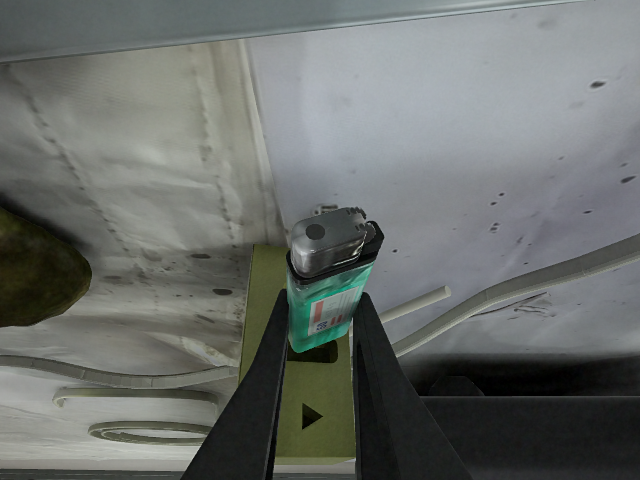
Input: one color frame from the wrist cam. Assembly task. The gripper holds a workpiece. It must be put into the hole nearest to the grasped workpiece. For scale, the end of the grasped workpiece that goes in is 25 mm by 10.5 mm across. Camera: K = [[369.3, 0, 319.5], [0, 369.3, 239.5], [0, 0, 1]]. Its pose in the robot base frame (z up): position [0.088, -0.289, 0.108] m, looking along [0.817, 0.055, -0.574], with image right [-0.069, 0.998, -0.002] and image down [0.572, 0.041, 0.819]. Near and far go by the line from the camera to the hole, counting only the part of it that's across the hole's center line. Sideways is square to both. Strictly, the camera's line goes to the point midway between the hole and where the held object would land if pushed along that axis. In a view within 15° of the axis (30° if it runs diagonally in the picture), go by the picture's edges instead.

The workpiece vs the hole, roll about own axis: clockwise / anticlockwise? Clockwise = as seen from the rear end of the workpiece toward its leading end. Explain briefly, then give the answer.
Across its leading end, its midline runs from [290, 343] to [344, 322]
Matched to the hole, that would run from [288, 332] to [347, 333]
So it's rolled about 22° anticlockwise
=> Anticlockwise
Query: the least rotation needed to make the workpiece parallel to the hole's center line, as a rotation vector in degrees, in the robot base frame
[0, -2, -9]
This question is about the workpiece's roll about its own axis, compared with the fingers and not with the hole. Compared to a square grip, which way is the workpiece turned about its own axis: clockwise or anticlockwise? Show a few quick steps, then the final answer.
Across its leading end, its midline runs from [290, 343] to [344, 322]
Square in the fingers, that would run from [288, 331] to [347, 334]
So it's rolled about 24° anticlockwise
=> Anticlockwise
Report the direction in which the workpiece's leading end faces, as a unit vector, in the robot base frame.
[1.00, 0.00, -0.04]
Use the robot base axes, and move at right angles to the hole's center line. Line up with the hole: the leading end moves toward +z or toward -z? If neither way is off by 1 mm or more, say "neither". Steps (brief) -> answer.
Move to the right ≈ 0.6 mm, along [0.14, 0.86, 0.50]
Move further from the camera ≈ -1.8 mm, along [0.08, 0.49, -0.87]
z: 0.6 × 0.5 + -1.8 × -0.87 = 1.9 mm
=> +z
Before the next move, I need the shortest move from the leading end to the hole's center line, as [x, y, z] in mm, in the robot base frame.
[-0.1, -0.4, 1.9]
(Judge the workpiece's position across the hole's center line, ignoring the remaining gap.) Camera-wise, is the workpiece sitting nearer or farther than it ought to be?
farther
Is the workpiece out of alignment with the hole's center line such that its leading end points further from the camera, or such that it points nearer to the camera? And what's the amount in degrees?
Further, 6°
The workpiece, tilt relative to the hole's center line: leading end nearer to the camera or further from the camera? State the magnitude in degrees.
Further, 6°
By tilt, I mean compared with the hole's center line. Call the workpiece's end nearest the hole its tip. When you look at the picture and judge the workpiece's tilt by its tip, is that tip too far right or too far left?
The tip is too far right.
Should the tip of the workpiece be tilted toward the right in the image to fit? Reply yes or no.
no
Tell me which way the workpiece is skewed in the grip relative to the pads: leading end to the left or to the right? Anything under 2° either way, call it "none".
none
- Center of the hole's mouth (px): [309, 348]
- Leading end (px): [317, 333]
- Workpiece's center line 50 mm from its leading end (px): [328, 279]
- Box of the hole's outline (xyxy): [280, 334, 337, 363]
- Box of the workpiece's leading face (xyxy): [288, 314, 347, 353]
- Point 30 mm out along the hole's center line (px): [325, 323]
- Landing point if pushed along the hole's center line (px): [310, 344]
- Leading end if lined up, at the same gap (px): [316, 337]
